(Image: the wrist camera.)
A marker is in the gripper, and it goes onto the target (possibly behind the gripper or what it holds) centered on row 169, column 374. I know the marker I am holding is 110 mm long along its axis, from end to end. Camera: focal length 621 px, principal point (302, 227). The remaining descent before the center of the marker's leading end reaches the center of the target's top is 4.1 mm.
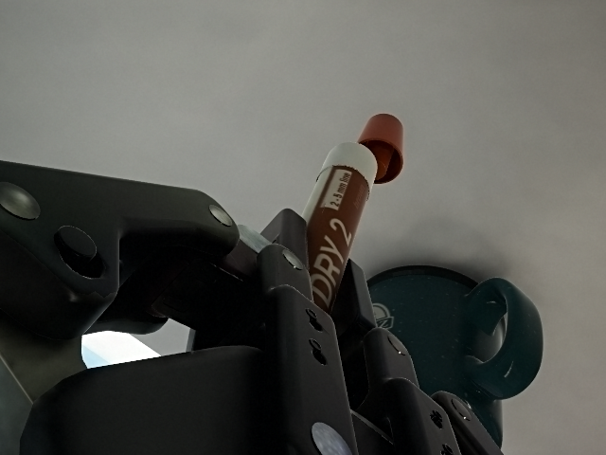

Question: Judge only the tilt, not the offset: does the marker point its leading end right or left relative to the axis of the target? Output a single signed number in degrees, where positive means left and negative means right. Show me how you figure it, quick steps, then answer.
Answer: Leading end at (352, 164)
50 mm back along its center line: (319, 250)
If it were straight, that would be at (323, 257)
The difference has a component of 5.6 px left
At about 3.6 px/mm, that's 5.6 / 3.6 = 1.6 mm
Its tail end leans asin(1.6 / 50) = 2° that way, so its leading end points right
Answer: -2
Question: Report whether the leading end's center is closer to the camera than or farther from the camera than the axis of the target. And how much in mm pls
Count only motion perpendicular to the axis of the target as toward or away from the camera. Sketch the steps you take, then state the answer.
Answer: Leading end at (352, 164), target at (374, 169)
Gap along the axis ≈ 4.1 mm
Pushed straight on, it lands at (353, 157)
Its miss has a component of 6.4 px closer to the camera
Scale that way ≈ 2.46 px/mm
Offset = 6.4 / 2.46 = 2.6 mm
Answer: Closer, 2.6 mm
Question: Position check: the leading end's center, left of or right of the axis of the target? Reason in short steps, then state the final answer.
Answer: Leading end at (352, 164), target at (374, 169)
Gap along the axis ≈ 4.1 mm
Pushed straight on, it lands at (353, 157)
Its miss has a component of 22.7 px left
Scale that way ≈ 2.89 px/mm
Offset = 22.7 / 2.89 = 7.9 mm
Answer: Left
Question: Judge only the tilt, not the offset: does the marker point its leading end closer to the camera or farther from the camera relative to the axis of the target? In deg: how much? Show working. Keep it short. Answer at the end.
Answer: If it were straight, the marker would be seen about 33° from end-on
It's seen about 30° from end-on
Its tail end leans 33 - 30 = 3° closer to the camera, so its leading end points farther from the camera
Answer: Farther, 3°
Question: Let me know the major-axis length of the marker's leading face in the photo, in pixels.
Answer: 52 px
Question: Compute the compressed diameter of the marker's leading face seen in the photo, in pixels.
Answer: 45 px
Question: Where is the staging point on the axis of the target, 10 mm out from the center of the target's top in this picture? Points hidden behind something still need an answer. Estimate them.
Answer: (370, 185)
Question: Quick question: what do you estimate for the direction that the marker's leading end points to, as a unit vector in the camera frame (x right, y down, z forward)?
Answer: [0.24, -0.56, 0.79]
